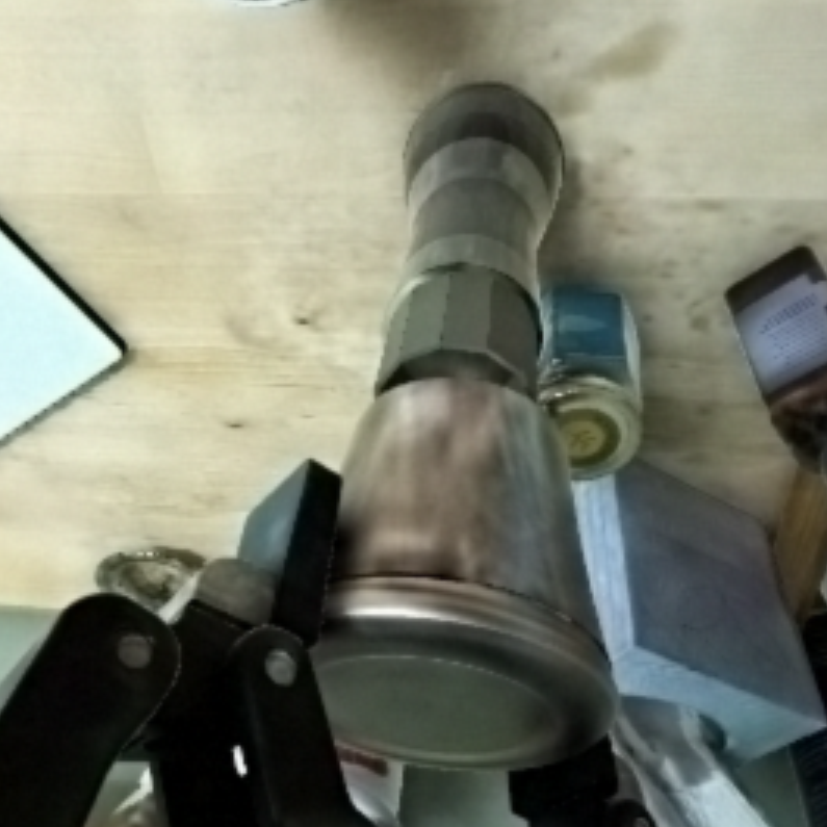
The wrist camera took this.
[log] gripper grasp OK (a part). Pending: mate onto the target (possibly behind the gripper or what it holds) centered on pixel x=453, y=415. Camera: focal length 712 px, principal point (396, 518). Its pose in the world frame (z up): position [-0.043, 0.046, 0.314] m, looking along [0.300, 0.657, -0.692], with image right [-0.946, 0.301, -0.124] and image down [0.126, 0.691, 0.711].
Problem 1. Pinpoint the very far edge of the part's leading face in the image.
(451, 520)
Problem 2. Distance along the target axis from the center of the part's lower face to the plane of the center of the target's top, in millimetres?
24.3 mm
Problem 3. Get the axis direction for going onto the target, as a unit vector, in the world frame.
[0.00, 0.00, -1.00]
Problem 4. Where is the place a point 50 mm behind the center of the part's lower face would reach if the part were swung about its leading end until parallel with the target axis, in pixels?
(440, 640)
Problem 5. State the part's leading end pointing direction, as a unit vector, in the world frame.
[-0.05, -0.12, -0.99]
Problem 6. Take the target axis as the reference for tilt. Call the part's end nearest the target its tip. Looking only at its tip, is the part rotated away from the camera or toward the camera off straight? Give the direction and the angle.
Toward the camera, 7°
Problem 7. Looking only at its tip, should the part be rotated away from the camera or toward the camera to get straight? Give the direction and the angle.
Away from the camera, 7°
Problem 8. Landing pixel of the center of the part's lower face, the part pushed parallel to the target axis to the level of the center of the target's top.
(464, 393)
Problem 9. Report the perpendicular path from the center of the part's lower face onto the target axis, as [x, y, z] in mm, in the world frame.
[4.5, 6.2, 0.0]
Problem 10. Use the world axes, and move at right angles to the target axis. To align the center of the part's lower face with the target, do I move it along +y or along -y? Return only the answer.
+y
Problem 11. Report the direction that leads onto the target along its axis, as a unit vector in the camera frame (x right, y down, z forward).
[0.12, -0.71, 0.69]
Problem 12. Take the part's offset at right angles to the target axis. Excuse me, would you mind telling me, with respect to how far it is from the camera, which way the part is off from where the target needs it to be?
Too near the camera
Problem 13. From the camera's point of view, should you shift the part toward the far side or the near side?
The far side
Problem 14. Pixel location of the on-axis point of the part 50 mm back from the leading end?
(434, 657)
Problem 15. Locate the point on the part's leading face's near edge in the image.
(467, 374)
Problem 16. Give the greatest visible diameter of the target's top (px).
165 px
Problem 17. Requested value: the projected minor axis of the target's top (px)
132 px
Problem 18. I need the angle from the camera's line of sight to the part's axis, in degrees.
48°
